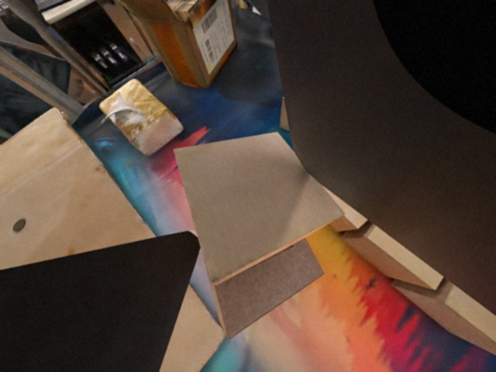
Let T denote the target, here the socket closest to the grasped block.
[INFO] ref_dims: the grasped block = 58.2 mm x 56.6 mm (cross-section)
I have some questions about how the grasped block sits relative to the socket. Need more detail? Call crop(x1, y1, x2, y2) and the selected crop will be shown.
crop(110, 130, 350, 370)
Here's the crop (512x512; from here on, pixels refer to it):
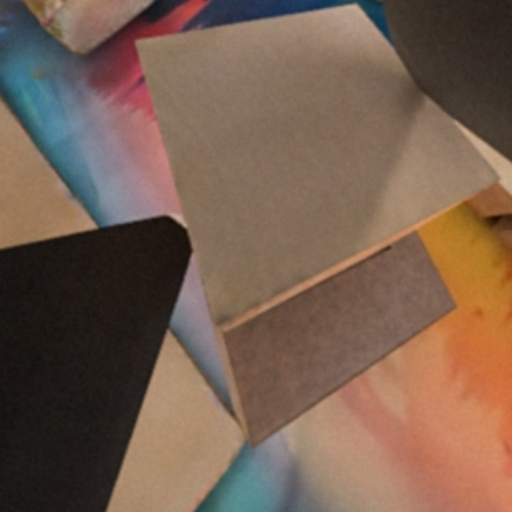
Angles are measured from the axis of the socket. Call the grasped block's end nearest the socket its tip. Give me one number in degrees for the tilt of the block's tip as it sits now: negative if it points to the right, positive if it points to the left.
-7°
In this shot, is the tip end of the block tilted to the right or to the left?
It's tilted to the right.
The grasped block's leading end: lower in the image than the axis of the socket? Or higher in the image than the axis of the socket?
Lower
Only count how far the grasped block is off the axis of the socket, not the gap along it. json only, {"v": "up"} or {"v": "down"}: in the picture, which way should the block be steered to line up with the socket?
{"v": "up"}
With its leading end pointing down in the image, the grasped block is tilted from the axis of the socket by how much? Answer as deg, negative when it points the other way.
4
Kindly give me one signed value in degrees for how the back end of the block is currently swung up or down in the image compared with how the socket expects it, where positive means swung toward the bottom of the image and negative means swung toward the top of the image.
-4°
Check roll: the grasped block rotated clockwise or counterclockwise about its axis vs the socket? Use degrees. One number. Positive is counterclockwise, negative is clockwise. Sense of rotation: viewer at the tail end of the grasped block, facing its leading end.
1
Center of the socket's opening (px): (301, 204)
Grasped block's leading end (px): (277, 204)
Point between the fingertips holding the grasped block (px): (280, 155)
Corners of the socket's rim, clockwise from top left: (209, 159), (332, 127), (392, 248), (257, 316)
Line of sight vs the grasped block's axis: 20°
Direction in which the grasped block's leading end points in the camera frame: [-0.16, 0.56, 0.81]
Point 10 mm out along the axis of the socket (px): (310, 197)
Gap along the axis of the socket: 10 mm
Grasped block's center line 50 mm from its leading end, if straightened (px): (329, 145)
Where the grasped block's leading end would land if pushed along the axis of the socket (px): (271, 211)
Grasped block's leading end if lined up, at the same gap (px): (310, 197)
